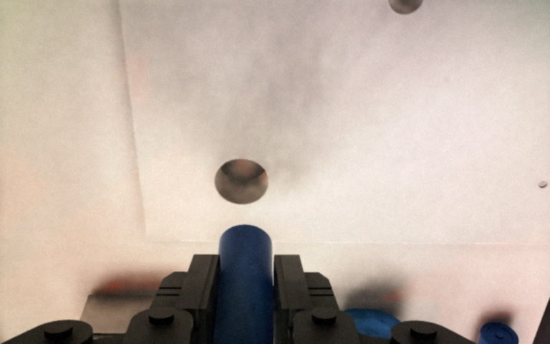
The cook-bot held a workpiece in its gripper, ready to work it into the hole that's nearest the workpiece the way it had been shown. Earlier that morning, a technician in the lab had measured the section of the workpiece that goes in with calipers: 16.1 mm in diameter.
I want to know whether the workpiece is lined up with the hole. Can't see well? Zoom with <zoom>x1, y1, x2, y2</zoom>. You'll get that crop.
<zoom>90, 44, 390, 344</zoom>
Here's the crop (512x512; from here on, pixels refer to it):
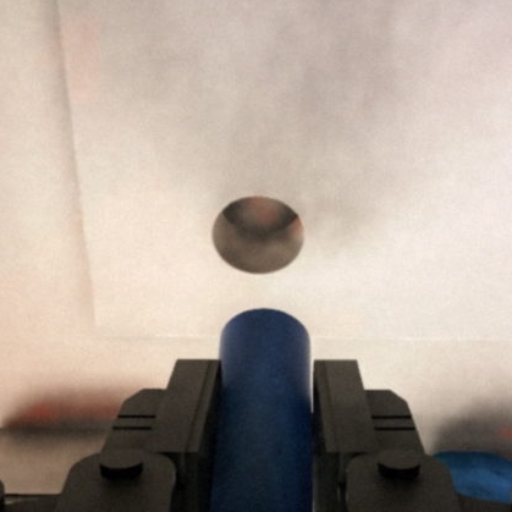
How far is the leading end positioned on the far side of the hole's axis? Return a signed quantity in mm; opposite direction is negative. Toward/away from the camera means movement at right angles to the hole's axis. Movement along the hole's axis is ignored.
10.7
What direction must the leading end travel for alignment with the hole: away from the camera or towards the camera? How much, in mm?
10.7 mm towards
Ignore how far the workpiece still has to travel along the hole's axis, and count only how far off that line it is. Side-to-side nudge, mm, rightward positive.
-2.3 mm
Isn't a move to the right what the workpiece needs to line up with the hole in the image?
No
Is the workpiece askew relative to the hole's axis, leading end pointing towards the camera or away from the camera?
towards
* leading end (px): [265, 341]
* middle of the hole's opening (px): [258, 235]
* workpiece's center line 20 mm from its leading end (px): [261, 426]
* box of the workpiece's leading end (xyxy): [219, 306, 310, 373]
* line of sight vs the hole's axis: 33.1°
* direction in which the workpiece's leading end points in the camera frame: [-0.01, -0.58, 0.82]
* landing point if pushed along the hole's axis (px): [268, 283]
